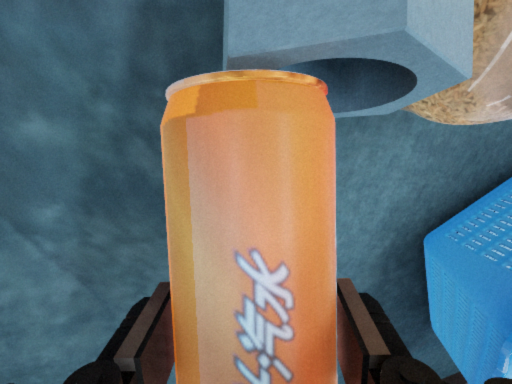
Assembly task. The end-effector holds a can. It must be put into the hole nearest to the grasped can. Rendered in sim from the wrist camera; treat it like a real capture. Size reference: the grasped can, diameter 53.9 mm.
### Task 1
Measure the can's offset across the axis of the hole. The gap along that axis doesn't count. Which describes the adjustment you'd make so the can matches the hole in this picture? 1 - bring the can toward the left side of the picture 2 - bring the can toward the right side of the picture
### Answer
2
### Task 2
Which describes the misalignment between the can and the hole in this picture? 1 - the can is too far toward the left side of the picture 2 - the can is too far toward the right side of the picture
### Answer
1
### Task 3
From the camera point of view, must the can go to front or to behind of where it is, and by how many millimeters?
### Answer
To behind, 13.5 mm
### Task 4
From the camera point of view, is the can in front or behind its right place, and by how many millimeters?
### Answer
In front, 13.5 mm
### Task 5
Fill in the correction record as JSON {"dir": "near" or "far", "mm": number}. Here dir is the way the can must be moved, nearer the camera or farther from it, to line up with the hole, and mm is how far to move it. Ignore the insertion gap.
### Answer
{"dir": "far", "mm": 13.5}
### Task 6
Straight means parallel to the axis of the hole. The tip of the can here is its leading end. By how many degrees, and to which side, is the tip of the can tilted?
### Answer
3° to the left
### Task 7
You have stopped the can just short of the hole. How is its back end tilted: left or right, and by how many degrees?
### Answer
Right, 3°
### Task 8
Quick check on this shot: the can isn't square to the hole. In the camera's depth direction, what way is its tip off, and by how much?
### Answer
Toward the camera, 6°
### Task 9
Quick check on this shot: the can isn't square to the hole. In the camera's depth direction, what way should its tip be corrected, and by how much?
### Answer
Away from the camera, 6°
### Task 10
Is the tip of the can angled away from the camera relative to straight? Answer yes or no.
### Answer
no
